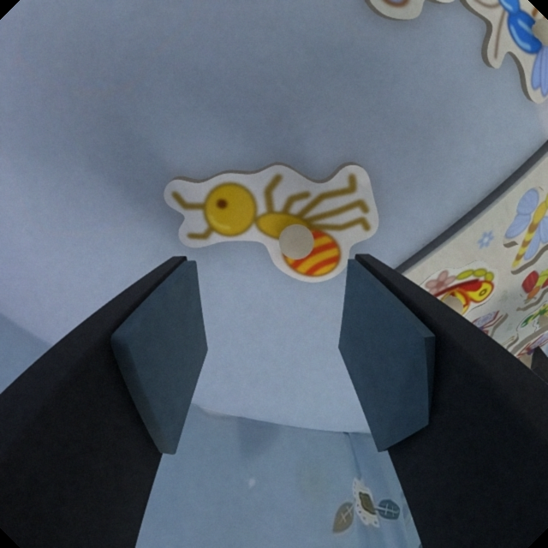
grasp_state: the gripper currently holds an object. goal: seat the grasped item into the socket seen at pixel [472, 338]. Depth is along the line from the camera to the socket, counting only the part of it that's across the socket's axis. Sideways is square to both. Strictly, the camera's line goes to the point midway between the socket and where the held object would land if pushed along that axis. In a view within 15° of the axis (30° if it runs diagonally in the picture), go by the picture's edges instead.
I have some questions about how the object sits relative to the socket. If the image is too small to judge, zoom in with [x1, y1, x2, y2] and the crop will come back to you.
[288, 170, 548, 430]
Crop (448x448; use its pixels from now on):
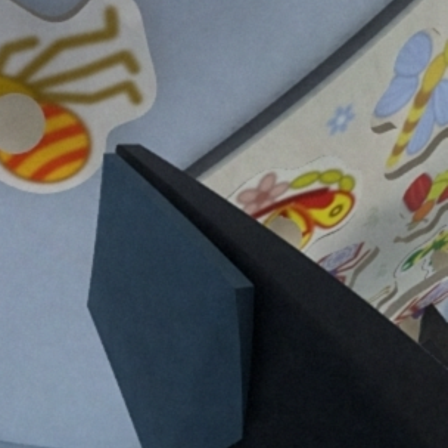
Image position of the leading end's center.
[401, 316]
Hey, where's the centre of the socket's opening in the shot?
[318, 290]
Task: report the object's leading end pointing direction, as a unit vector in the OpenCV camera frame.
[-0.02, -0.69, 0.73]
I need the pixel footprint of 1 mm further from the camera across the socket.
0.7
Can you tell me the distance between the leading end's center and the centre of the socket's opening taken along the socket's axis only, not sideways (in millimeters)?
35.3 mm
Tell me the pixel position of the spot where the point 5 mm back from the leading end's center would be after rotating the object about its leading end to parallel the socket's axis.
[406, 326]
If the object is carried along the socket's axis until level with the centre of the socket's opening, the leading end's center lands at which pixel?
[363, 247]
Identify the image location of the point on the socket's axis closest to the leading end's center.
[348, 357]
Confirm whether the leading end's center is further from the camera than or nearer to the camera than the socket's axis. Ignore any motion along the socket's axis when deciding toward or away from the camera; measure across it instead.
Nearer
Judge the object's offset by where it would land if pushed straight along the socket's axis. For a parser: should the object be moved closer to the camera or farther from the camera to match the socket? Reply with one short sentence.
It should be moved farther from the camera.
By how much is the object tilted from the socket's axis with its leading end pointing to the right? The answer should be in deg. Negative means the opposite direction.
0.6
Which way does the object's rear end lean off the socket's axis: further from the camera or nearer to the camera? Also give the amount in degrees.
Further, 0.5°
